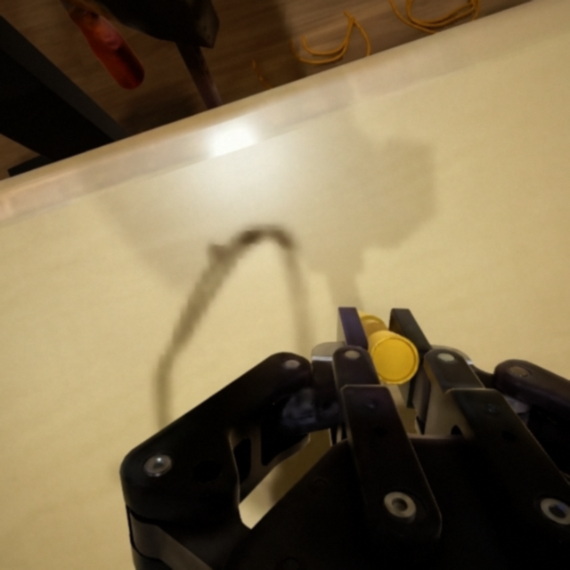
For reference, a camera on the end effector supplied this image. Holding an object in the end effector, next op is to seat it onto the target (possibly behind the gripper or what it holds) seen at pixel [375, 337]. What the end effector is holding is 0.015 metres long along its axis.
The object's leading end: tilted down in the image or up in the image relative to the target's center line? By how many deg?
0 deg
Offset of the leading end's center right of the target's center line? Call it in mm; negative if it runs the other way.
1
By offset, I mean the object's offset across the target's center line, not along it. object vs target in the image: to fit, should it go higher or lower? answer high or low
high
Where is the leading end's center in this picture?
[384, 352]
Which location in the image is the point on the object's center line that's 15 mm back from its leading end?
[394, 359]
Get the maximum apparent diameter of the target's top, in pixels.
32 px
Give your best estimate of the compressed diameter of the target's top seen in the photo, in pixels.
31 px
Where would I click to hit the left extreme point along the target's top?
[359, 337]
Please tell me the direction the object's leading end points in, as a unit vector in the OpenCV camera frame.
[0.04, 0.02, 1.00]
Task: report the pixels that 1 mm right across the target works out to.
2.7
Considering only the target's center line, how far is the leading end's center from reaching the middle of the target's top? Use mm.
Unclear when looking along the axis: roughly 1 to 17 mm. A side view would settle it.
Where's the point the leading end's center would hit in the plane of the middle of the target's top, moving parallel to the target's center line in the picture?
[378, 348]
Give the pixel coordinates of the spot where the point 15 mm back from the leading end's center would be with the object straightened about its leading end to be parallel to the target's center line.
[394, 360]
